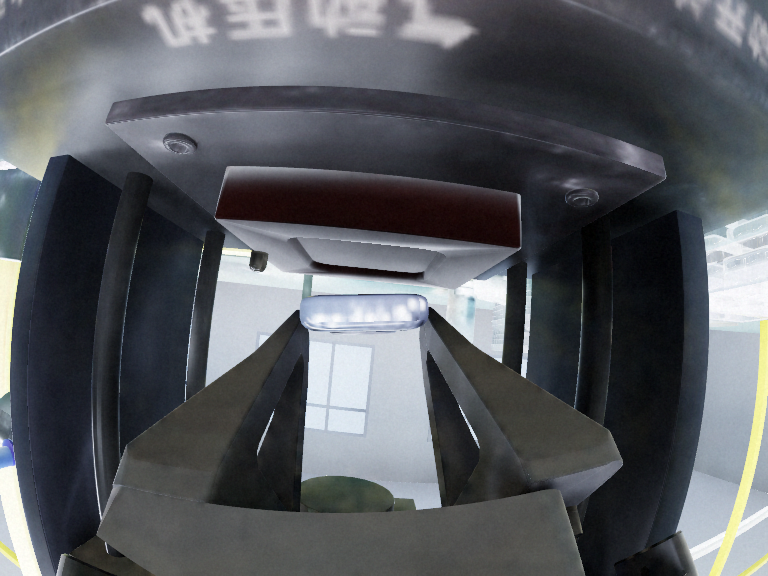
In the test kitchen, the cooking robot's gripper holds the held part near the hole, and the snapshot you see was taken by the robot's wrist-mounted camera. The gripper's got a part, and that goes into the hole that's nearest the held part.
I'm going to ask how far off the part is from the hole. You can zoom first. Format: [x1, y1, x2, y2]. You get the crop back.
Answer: [200, 130, 540, 470]
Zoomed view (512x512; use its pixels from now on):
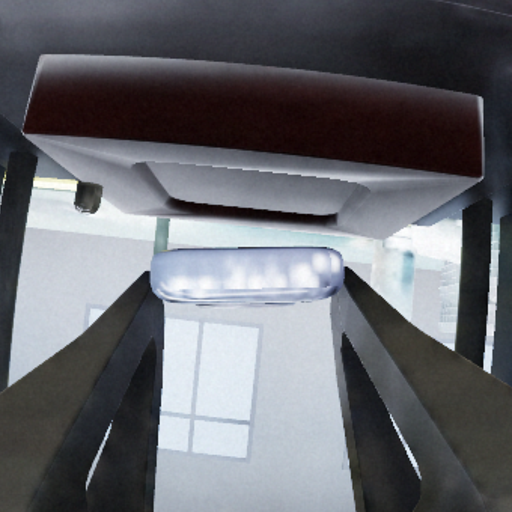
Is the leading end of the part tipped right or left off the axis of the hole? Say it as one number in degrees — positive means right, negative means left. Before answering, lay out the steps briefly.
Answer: Leading end at (244, 256)
10 mm back along its center line: (245, 301)
If it were straight, that would be at (240, 300)
The difference has a component of 5.7 px right
At about 4.49 px/mm, that's 5.7 / 4.49 = 1.3 mm
Its back end leans asin(1.3 / 10) = 7° that way, so its leading end points left
Answer: -7
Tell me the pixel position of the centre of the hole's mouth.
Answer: (251, 200)
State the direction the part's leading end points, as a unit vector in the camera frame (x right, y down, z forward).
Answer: [-0.03, -0.99, 0.12]
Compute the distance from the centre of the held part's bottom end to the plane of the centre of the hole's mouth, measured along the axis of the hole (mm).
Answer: 12.8
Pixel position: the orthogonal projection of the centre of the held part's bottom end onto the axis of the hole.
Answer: (245, 256)
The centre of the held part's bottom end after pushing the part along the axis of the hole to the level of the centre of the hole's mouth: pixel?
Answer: (251, 200)
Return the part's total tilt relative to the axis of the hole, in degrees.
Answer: 7
